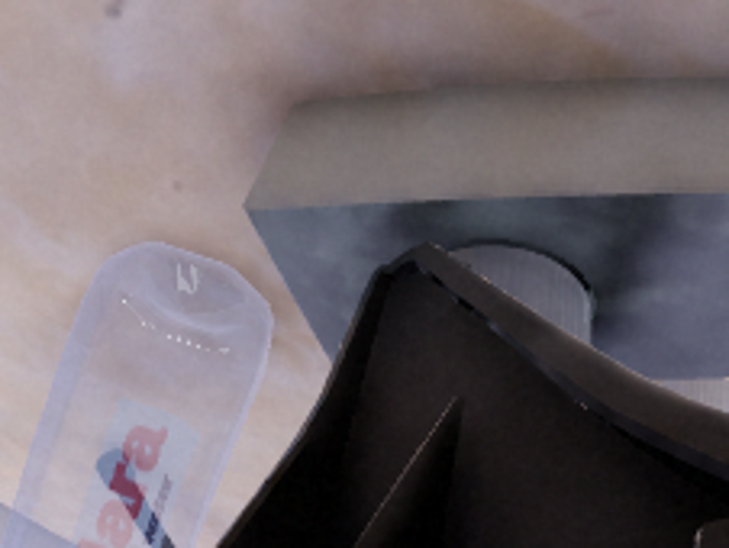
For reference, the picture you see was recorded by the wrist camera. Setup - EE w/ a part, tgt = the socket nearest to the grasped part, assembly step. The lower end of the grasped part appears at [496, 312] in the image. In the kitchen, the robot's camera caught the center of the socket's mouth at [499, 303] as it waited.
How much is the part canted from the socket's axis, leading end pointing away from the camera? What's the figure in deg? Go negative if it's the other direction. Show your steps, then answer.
Leading end at [496, 312]
10 mm back along its center line: [492, 362]
If it were straight, that would be at [489, 364]
The difference has a component of 2.2 px toward the camera
At about 3.48 px/mm, that's 2.2 / 3.48 = 0.6 mm
Its rear end leans asin(0.6 / 10) = 3° that way, so its leading end points away from the camera
Final answer: 3
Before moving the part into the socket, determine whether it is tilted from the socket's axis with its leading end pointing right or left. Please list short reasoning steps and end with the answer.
Leading end at [496, 312]
10 mm back along its center line: [492, 362]
If it were straight, that would be at [489, 364]
The difference has a component of 2.9 px right
At about 6.46 px/mm, that's 2.9 / 6.46 = 0.4 mm
Its rear end leans asin(0.4 / 10) = 2° that way, so its leading end points left
Final answer: Left
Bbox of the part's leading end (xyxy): [403, 245, 590, 368]
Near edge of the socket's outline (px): [508, 240]
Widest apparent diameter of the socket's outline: 189 px
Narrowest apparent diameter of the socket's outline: 116 px
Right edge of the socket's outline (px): [593, 316]
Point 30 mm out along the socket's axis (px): [477, 470]
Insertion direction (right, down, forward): [0.08, -0.78, 0.62]
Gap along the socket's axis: 1.8 mm
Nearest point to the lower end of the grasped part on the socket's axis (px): [498, 312]
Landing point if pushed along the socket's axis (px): [497, 304]
